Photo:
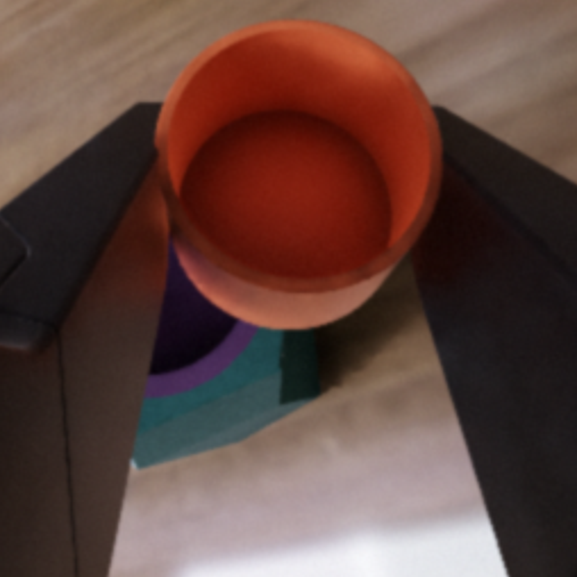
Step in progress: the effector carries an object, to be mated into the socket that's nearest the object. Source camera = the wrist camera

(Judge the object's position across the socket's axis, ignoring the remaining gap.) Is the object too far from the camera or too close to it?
Too close to the camera, by 7.7 mm.
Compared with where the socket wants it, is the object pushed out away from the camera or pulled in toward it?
Pulled in
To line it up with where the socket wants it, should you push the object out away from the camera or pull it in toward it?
Push out
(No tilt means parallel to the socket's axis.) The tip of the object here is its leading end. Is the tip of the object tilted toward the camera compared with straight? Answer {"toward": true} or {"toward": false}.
{"toward": false}
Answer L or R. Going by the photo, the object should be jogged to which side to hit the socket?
L
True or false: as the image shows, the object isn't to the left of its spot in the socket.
True
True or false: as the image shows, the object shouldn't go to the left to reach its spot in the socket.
False
